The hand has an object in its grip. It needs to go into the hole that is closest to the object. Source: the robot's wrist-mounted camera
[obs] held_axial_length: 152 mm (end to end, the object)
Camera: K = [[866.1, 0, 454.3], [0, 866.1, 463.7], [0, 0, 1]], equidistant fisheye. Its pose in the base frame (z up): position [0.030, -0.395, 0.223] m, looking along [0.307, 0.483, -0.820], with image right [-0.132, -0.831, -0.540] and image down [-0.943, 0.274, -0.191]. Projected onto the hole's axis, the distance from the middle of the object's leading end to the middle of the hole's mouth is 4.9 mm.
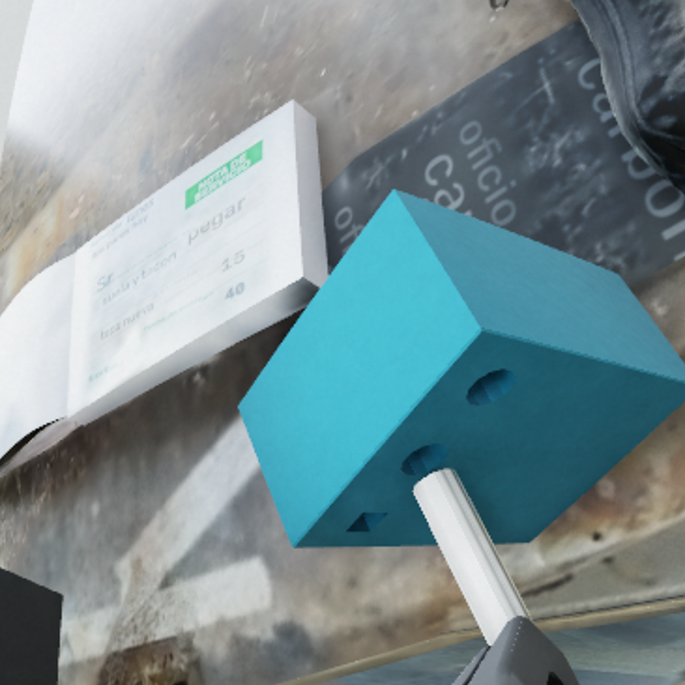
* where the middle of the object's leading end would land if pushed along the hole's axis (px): [425, 463]
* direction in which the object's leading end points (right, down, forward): [-0.43, -0.82, 0.38]

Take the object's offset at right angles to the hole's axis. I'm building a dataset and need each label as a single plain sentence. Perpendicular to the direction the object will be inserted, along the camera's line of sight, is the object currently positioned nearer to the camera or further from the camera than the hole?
It is positioned further from the camera.

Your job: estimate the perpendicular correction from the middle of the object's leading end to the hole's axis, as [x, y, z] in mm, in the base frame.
[0.4, -1.0, 1.6]

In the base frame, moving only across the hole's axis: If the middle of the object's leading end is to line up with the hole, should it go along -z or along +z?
+z
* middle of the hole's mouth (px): [424, 459]

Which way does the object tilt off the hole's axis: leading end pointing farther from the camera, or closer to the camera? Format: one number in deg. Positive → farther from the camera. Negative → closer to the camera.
-5

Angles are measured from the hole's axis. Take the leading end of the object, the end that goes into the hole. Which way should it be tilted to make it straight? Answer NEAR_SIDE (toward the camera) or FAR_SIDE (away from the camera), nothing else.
FAR_SIDE

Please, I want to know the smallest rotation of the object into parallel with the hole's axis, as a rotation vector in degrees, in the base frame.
[-2, 4, 2]
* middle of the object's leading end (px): [434, 482]
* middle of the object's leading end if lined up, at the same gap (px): [434, 477]

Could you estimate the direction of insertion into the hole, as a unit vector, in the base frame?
[0.94, 0.35, 0.00]
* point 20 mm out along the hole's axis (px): [464, 536]
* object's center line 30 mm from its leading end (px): [497, 605]
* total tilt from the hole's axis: 5°
